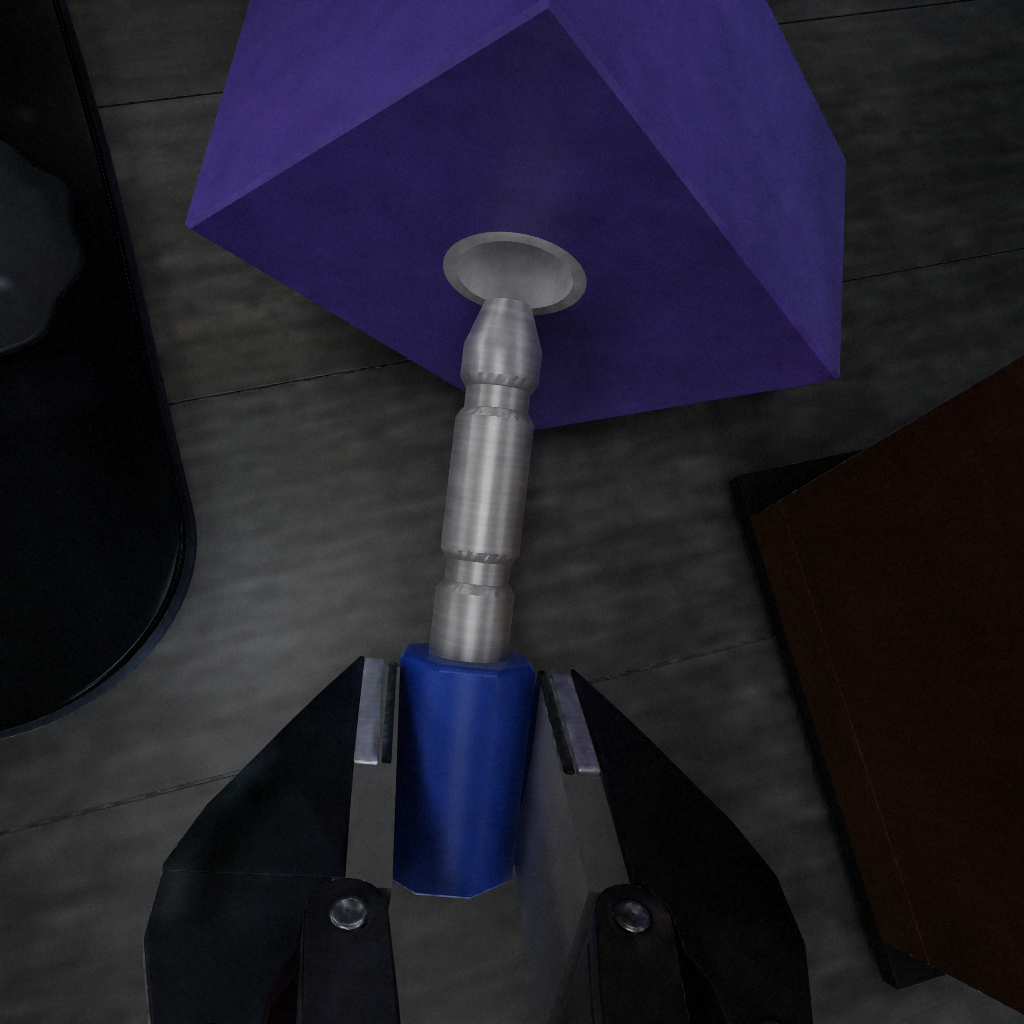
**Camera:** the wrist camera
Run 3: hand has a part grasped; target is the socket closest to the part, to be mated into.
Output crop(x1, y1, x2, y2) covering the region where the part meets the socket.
crop(260, 90, 760, 590)
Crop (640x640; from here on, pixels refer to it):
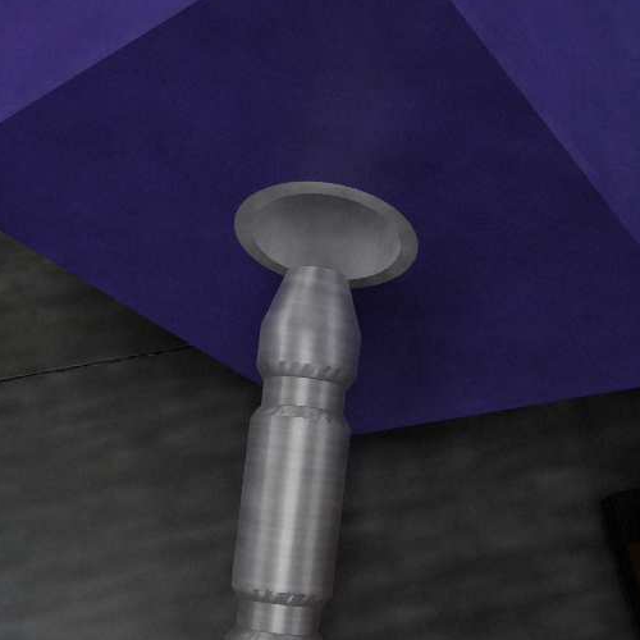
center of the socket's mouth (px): (325, 239)
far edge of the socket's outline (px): (319, 277)
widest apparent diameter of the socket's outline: 150 px
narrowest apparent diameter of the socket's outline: 83 px
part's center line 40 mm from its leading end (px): (279, 607)
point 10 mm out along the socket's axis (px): (313, 315)
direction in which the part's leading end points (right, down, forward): [0.11, -0.99, 0.01]
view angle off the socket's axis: 58 degrees
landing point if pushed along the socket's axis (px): (321, 248)
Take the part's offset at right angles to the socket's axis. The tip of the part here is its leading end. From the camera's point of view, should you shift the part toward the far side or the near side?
The near side
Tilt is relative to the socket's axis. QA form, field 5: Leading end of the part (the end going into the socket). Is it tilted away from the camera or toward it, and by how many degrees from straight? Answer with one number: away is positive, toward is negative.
-14°
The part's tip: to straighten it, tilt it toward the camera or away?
Away, by 14°.
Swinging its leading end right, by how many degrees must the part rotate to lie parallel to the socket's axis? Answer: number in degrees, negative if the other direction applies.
+2
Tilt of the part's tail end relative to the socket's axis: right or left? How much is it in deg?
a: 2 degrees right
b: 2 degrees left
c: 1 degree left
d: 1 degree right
a
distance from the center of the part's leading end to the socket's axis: 2 mm
